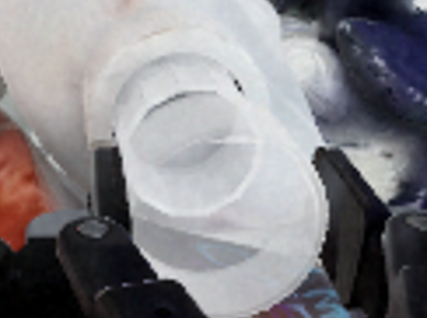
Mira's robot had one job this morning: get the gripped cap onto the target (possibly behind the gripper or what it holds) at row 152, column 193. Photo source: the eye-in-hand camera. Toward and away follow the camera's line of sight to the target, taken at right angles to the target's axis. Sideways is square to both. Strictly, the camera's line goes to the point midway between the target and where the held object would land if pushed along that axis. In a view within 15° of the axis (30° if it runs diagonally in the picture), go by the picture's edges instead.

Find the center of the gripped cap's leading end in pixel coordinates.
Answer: (208,188)
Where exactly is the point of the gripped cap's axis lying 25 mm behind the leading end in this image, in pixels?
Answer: (228,230)
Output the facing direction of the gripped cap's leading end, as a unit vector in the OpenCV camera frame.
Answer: [-0.01, -0.20, 0.98]
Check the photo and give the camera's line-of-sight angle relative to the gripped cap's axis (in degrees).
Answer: 23°
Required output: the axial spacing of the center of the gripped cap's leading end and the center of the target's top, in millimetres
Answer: 30.4 mm
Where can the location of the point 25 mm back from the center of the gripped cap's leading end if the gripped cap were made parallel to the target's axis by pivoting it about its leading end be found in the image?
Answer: (229,238)
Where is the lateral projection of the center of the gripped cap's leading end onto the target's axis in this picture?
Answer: (213,200)
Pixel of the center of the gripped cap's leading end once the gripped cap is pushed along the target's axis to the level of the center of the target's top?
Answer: (189,141)
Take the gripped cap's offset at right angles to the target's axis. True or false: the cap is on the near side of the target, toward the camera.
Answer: True
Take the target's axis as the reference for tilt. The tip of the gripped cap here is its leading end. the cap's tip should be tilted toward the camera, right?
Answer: yes
